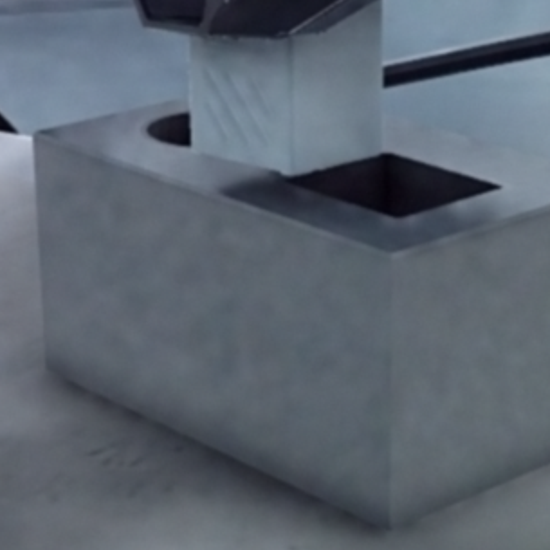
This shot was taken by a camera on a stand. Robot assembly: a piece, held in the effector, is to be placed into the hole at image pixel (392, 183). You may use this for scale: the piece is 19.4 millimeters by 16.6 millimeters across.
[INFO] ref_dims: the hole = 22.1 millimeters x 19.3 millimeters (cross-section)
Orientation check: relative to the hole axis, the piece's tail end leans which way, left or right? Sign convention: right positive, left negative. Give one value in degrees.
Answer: -0.5
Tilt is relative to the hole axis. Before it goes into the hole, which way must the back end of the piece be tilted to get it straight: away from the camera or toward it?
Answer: The back end must be tilted 3.5° toward the camera.
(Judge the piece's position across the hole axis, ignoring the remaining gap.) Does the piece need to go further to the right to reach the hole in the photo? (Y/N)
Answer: Y
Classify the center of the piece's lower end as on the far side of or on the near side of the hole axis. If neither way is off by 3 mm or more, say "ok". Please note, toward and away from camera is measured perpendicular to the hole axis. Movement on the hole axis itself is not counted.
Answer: ok
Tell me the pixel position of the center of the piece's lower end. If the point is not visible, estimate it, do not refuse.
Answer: [286, 154]
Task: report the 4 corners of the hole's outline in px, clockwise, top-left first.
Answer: [280, 180], [387, 151], [505, 186], [398, 218]
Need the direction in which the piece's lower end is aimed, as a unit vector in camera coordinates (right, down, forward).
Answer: [0.02, 0.95, 0.31]
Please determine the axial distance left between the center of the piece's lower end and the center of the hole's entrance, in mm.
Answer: 4 mm
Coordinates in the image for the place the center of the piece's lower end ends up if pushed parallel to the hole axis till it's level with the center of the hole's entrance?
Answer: [287, 185]
